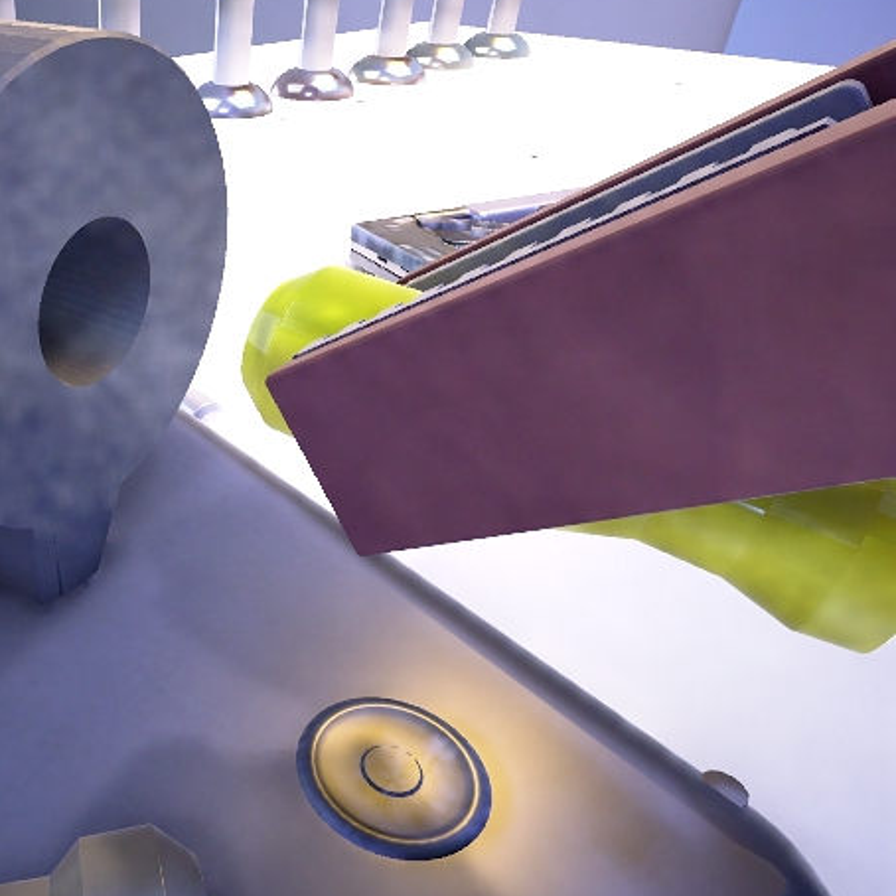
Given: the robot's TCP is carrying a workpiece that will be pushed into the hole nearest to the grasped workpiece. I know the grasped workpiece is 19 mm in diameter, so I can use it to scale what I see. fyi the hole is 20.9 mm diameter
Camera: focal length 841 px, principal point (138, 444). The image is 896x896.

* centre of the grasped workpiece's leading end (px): (272, 336)
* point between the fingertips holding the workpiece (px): (393, 398)
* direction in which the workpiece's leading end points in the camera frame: [-0.78, -0.39, 0.48]

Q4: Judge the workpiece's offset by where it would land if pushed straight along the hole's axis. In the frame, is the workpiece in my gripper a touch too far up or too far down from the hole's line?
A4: up
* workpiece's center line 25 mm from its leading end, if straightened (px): (500, 405)

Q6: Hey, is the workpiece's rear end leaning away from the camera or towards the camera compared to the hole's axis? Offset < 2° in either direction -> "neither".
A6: neither
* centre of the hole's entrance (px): (98, 304)
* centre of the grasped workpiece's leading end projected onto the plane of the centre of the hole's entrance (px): (122, 291)
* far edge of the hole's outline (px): (144, 317)
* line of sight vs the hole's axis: 53.6°
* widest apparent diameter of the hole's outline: 175 px
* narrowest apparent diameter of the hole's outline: 104 px

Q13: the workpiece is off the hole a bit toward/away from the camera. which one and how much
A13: away, 4.0 mm

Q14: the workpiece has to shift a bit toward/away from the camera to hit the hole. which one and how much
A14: toward, 4.0 mm
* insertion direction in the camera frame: [-0.79, -0.33, 0.51]

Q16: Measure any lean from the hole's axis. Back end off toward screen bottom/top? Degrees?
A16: Toward screen bottom, 3.5°
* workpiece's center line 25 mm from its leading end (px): (494, 421)
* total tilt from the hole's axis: 3.6°
